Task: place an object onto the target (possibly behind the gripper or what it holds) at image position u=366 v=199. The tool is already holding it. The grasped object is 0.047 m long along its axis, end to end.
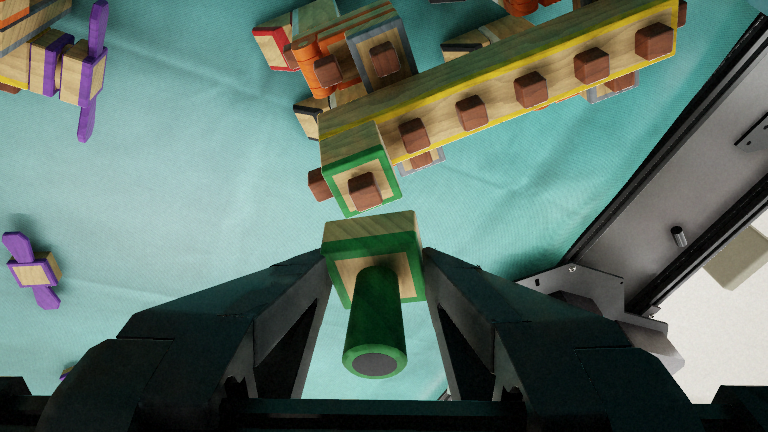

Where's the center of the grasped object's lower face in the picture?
[378, 245]
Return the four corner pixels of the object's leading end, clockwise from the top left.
[323, 219], [414, 207], [427, 268], [346, 277]
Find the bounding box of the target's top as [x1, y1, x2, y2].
[348, 184, 383, 214]
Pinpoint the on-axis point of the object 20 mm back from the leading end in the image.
[376, 289]
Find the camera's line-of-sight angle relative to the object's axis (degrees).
47
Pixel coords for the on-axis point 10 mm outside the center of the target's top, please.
[369, 212]
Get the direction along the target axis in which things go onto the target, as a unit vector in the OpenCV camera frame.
[-0.15, -0.60, 0.78]
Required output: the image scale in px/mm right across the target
2.1
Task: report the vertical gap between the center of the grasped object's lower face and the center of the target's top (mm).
50
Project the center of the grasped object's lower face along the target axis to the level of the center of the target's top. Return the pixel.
[362, 172]
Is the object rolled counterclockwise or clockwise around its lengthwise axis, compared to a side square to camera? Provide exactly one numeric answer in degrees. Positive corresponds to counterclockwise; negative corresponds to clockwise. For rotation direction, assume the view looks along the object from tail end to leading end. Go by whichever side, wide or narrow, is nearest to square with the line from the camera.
+13
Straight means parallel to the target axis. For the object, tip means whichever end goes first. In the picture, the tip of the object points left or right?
right
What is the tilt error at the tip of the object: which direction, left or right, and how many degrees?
Right, 10°
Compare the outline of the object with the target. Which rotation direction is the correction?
Counterclockwise
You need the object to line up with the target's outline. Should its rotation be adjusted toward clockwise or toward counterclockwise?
It should be adjusted toward counterclockwise.
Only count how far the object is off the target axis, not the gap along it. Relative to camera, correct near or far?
Far
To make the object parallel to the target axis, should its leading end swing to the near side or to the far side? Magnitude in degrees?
4° to the far side
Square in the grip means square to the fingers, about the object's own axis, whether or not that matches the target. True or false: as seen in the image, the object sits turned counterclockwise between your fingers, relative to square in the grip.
True
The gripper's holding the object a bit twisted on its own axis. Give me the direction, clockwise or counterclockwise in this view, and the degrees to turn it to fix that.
Clockwise, 12°
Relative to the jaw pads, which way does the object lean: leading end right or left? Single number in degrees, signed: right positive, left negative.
0
